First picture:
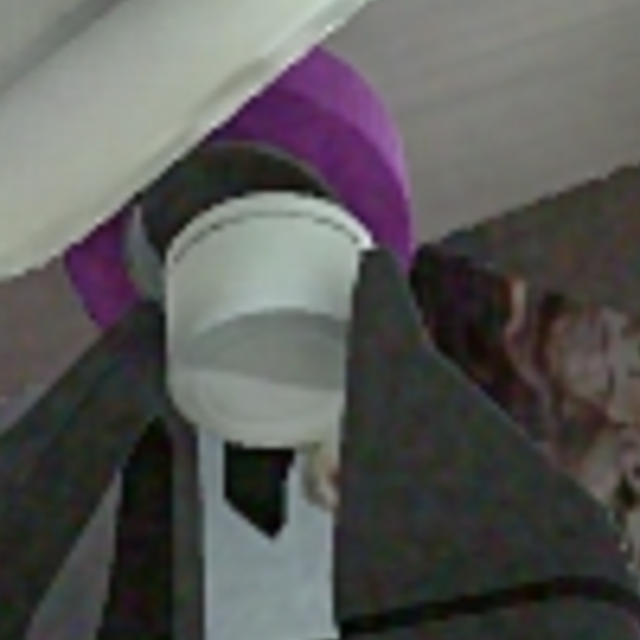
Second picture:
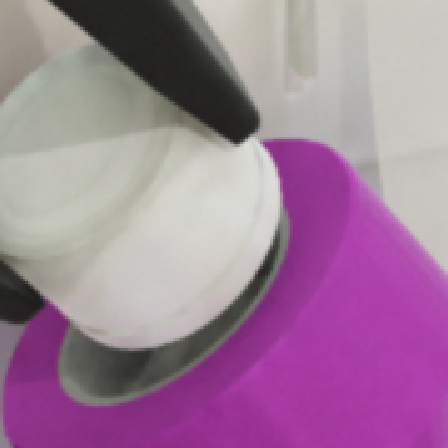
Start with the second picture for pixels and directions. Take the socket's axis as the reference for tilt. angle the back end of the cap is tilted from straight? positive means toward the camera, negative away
+16.6°
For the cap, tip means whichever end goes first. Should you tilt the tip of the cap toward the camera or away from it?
toward
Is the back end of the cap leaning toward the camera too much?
Yes
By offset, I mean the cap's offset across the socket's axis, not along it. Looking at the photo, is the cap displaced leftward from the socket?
No
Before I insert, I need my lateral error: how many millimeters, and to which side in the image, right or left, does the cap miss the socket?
4.0 mm, right
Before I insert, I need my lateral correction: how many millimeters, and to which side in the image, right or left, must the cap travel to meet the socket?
4.0 mm, left
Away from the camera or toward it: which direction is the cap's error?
Toward the camera.
